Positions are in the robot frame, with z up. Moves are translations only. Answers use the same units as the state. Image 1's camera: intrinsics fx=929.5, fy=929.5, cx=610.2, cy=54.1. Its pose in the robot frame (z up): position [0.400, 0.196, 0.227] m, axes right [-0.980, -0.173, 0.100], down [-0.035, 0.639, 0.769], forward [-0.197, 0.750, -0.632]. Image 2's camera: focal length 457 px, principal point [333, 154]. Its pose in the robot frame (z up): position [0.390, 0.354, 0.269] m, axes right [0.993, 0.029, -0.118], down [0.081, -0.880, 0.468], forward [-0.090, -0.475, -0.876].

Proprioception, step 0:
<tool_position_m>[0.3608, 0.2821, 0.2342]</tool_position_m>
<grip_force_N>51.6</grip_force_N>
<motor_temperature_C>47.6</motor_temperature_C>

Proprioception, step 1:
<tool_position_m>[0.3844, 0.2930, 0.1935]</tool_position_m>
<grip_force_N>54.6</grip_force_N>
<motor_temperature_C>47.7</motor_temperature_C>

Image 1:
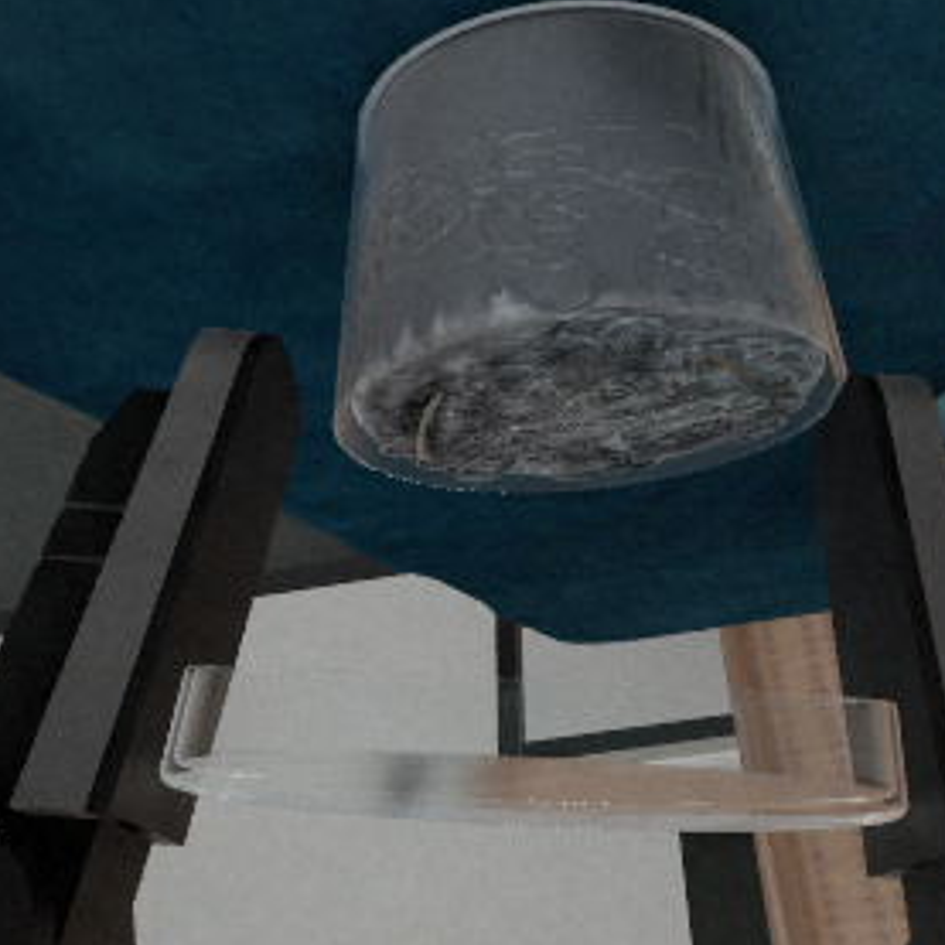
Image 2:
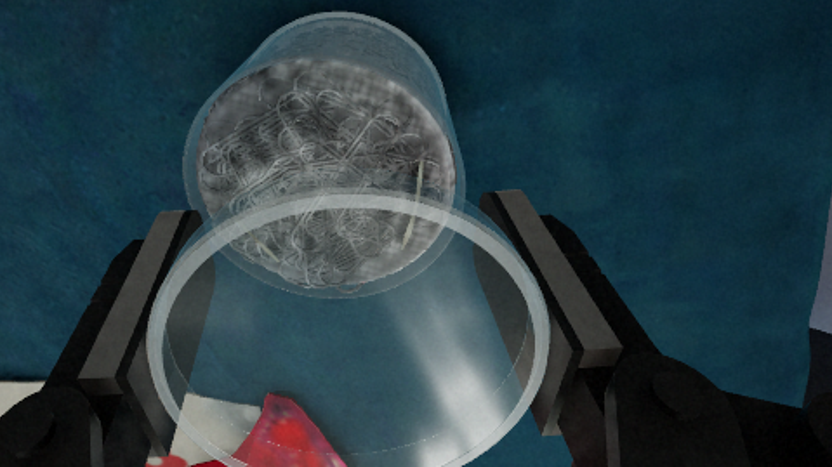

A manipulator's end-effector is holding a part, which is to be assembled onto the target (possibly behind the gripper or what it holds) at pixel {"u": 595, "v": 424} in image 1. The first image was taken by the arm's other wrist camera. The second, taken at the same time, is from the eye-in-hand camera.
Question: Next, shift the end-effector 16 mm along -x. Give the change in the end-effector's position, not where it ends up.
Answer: [-0.0160, 0.0000, 0.0000]
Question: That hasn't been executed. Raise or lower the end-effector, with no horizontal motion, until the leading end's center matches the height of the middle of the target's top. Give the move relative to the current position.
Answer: [0.0000, 0.0000, -0.0253]
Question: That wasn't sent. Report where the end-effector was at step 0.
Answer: [0.3608, 0.2821, 0.2342]
